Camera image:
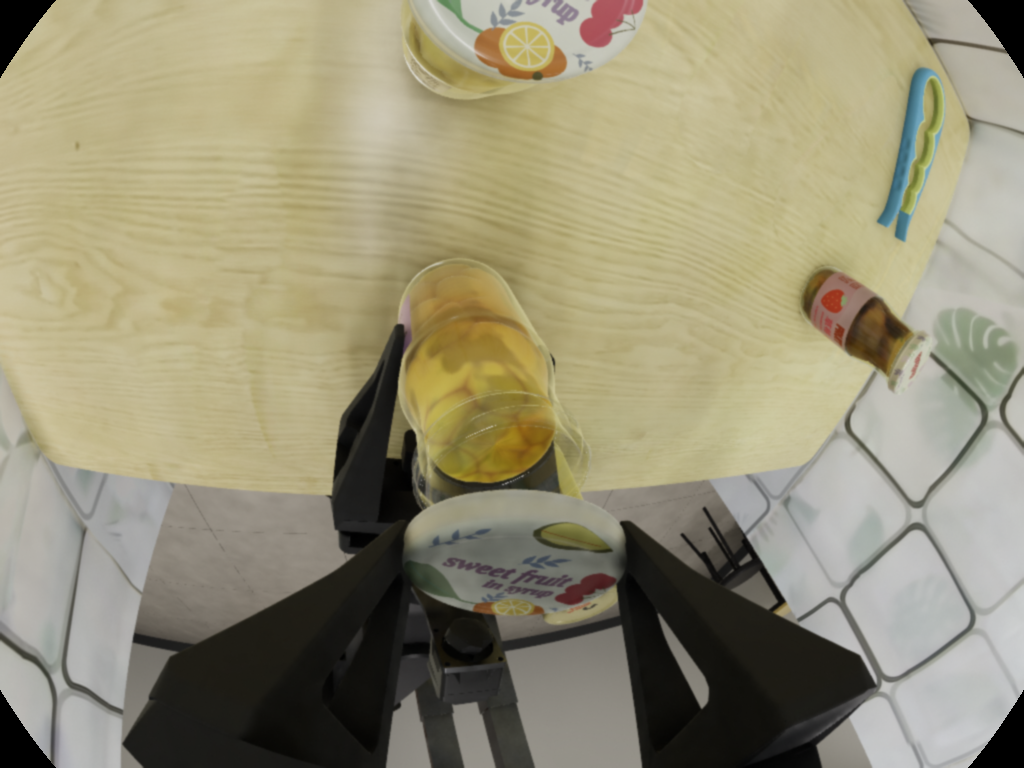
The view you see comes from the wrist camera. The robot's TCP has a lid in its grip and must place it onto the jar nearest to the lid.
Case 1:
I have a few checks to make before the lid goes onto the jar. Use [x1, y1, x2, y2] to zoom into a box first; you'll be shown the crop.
[360, 320, 720, 680]
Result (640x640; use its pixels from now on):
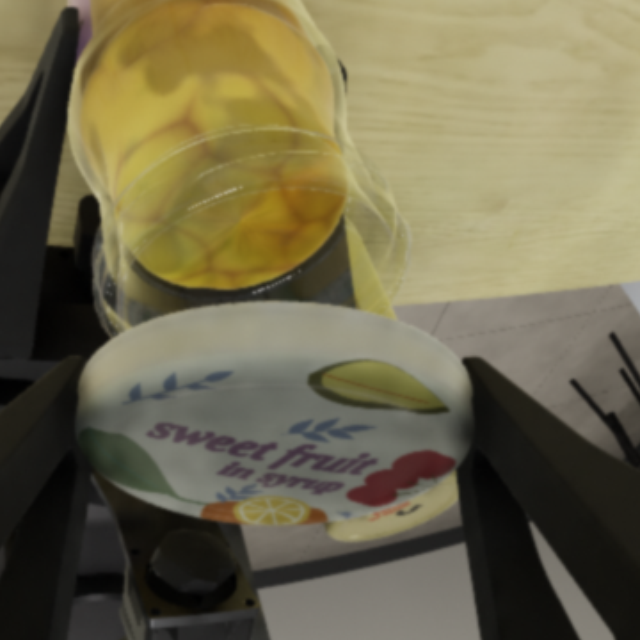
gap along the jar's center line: 20.7 mm
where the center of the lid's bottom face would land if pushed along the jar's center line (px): (245, 309)
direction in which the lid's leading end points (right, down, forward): [0.01, -0.62, 0.78]
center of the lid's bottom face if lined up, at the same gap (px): (294, 404)
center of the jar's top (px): (263, 301)
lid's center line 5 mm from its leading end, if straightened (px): (283, 441)
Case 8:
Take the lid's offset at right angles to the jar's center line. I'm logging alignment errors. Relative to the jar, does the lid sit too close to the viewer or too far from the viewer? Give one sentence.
It sits too far from the viewer.
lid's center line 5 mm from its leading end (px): (274, 442)
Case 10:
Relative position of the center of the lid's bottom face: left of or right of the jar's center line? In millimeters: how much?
3.2 mm left
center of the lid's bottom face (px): (274, 413)
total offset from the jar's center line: 3.4 mm
